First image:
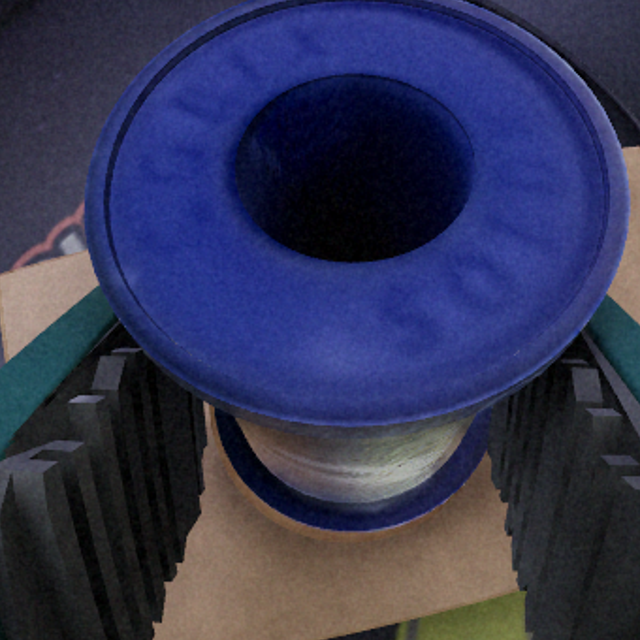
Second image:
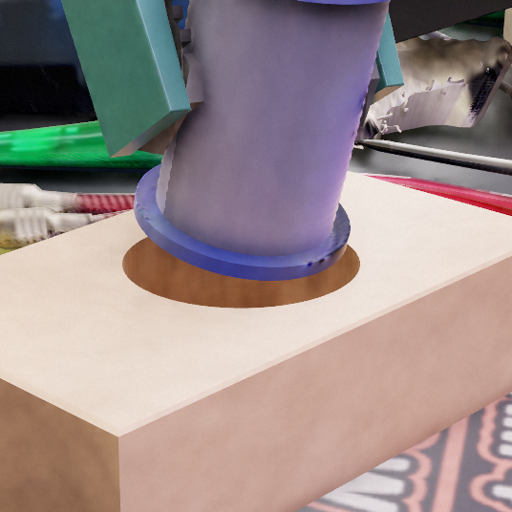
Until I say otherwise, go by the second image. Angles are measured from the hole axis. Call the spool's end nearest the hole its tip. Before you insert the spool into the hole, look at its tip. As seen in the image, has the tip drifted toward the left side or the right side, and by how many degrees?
The left side, 10 degrees

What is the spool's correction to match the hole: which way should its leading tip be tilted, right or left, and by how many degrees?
Right, 10 degrees

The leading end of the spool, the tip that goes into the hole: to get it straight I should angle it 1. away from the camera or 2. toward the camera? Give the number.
2

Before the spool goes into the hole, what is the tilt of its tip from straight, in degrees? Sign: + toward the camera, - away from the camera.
-10°

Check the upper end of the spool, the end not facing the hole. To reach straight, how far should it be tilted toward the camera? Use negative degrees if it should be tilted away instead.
-10°
